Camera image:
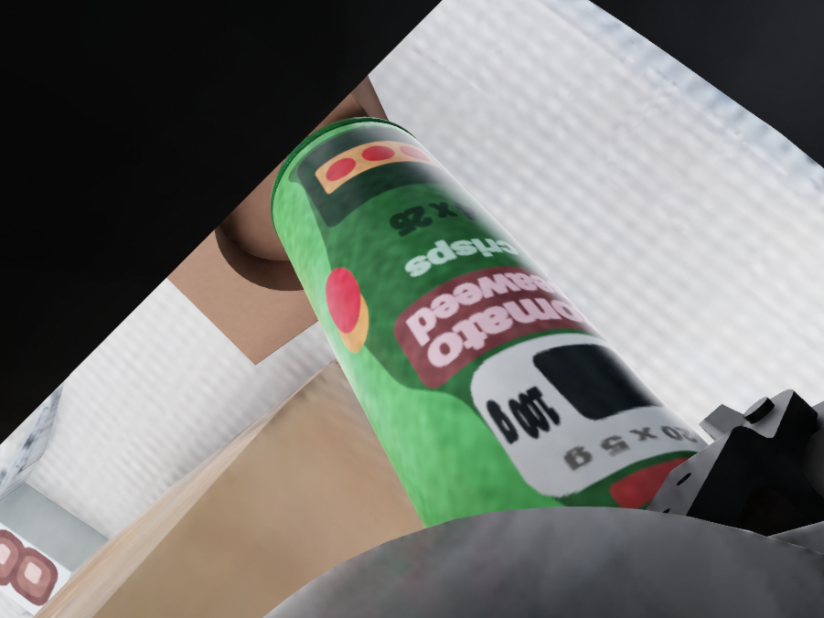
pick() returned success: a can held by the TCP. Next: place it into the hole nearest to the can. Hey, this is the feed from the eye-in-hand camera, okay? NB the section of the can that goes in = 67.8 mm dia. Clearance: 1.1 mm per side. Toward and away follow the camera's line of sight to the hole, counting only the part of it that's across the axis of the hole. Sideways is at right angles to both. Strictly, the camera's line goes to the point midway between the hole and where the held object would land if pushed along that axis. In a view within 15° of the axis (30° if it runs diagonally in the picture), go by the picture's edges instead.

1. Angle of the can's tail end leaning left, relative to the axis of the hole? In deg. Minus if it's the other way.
-4

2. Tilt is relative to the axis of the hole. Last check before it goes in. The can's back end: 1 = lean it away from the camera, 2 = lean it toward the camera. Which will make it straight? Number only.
2

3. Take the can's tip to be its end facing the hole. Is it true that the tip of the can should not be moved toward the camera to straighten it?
Yes

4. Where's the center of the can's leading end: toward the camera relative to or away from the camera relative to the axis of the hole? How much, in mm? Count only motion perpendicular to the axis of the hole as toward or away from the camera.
toward, 8 mm

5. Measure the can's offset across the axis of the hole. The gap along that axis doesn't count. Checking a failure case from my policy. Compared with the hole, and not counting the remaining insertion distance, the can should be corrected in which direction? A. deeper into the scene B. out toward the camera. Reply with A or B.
A

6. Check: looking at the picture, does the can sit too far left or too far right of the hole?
Too far right

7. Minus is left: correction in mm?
-24 mm

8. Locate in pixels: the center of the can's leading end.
(351, 193)

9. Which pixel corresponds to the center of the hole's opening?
(298, 219)

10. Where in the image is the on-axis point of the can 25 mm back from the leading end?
(372, 224)

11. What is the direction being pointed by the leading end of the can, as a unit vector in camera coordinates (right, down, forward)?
[-0.34, -0.50, 0.80]

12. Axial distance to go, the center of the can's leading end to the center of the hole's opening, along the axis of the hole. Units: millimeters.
13 mm

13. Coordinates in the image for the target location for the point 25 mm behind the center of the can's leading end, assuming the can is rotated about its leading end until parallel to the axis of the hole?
(365, 218)

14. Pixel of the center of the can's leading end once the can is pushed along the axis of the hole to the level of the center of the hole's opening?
(344, 180)
